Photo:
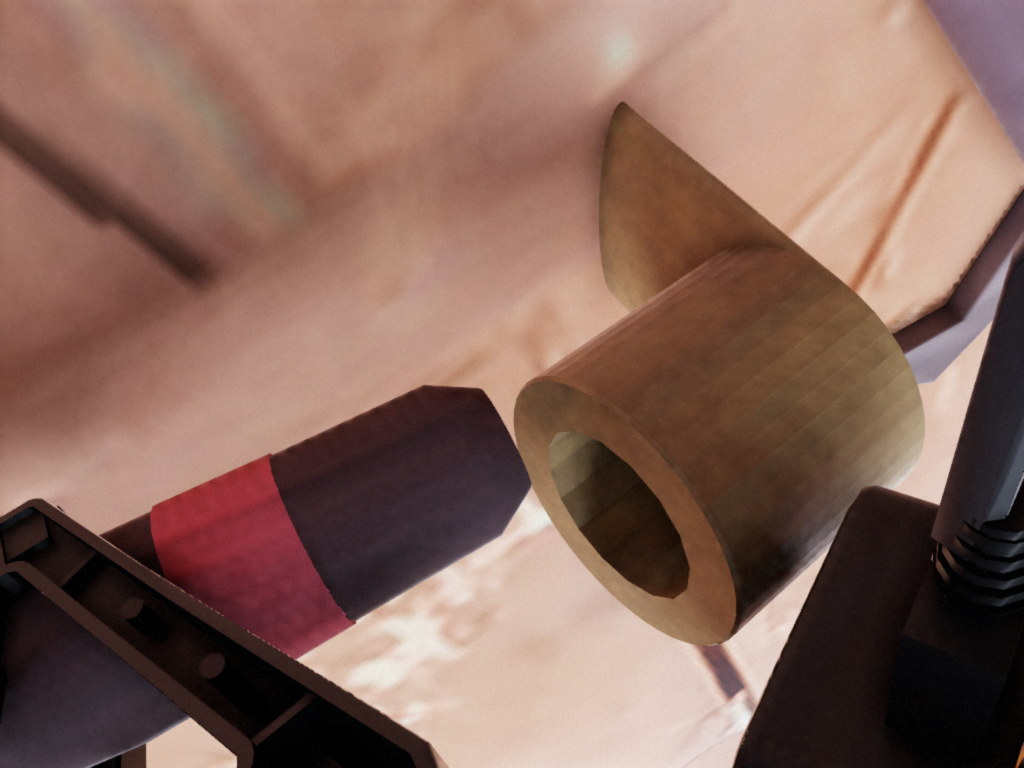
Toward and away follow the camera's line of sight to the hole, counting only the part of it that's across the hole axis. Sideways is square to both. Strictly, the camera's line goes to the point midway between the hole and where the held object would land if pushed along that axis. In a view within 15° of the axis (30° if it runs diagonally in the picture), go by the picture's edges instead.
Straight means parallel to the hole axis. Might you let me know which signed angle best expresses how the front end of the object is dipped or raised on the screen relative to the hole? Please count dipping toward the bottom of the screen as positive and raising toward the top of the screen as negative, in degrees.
+8°

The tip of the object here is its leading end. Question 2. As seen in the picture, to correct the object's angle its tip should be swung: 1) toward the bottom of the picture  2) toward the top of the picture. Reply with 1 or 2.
2

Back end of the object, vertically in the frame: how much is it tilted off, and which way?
8°, up

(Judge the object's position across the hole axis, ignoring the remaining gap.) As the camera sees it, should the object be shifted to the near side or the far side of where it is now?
the near side

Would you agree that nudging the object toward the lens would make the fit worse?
No

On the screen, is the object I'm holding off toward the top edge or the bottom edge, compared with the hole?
top

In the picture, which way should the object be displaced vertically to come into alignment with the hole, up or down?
Down

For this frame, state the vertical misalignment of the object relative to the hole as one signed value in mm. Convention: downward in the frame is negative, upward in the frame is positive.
+18.1 mm

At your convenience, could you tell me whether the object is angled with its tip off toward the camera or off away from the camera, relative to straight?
Toward

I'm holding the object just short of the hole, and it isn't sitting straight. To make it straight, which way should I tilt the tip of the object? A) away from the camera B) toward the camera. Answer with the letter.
A

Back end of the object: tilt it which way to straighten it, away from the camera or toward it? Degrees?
Toward the camera, 15°
